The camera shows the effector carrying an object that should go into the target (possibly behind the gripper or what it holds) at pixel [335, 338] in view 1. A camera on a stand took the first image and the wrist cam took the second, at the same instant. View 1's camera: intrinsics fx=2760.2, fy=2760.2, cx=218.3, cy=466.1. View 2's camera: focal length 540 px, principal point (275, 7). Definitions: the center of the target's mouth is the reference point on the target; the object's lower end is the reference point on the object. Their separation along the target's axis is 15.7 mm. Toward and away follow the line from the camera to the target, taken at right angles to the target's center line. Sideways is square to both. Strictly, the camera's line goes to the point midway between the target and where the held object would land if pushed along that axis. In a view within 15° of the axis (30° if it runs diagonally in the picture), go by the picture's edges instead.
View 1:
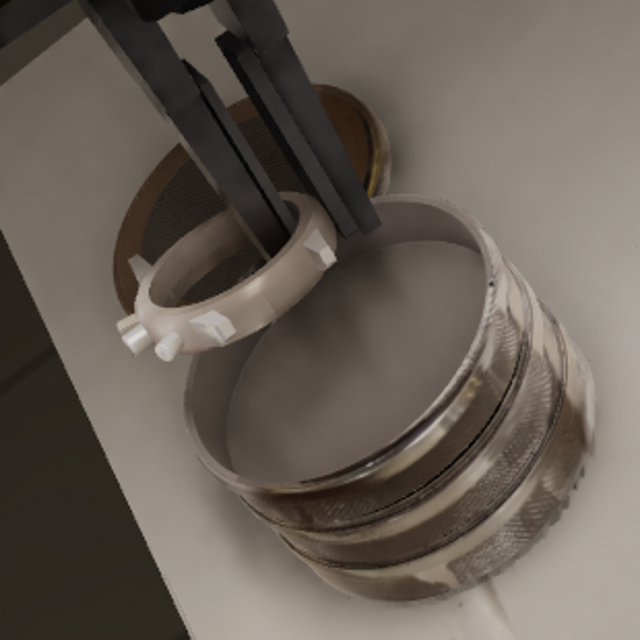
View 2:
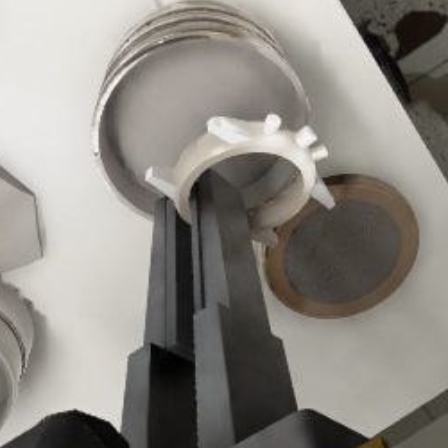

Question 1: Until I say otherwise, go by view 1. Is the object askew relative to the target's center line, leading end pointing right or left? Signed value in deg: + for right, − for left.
-9
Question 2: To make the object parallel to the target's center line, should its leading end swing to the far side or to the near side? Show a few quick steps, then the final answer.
Leading end at (247, 290)
10 mm back along its center line: (220, 248)
If it were straight, that would be at (218, 258)
The difference has a component of 8.3 px to the far side
At about 3.28 px/mm, that's 8.3 / 3.28 = 2.5 mm
Its tail end leans asin(2.5 / 10) = 14° that way, so its leading end points to the near side
Answer: Far side
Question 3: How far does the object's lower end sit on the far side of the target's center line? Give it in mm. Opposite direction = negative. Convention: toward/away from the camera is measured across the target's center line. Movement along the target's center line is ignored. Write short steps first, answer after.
View 1: leading end at (247, 290), target at (335, 338)
View 2: leading end at (242, 168), target at (204, 136)
Let g be the gap along the axis, d the offset away from view 1's camera, and s the offset to the right in view 1
s ≈ -6.2 mm
In view 1 it looks 17.6 mm out along the axis: 0.77 g + 0.64 d + 0.01 s = 17.6
In view 2 it looks 10.2 mm across the axis (right is positive): 0.6 d - 0.8 s = 10.2
Solving: g = 15.7 mm, d = 8.7 mm
Answer: 8.7
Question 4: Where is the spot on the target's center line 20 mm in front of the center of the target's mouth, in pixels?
(279, 275)
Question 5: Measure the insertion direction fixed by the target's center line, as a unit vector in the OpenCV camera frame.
[0.54, 0.54, 0.65]
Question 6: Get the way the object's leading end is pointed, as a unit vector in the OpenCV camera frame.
[0.50, 0.75, 0.43]
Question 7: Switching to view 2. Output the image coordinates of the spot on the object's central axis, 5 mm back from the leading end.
(245, 182)
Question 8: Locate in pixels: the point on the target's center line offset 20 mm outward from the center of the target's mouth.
(207, 171)
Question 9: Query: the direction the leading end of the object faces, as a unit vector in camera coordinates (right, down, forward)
[-0.19, -0.53, 0.83]
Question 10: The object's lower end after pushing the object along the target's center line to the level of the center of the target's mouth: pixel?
(237, 141)
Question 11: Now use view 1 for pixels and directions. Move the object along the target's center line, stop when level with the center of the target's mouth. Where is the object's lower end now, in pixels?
(291, 338)
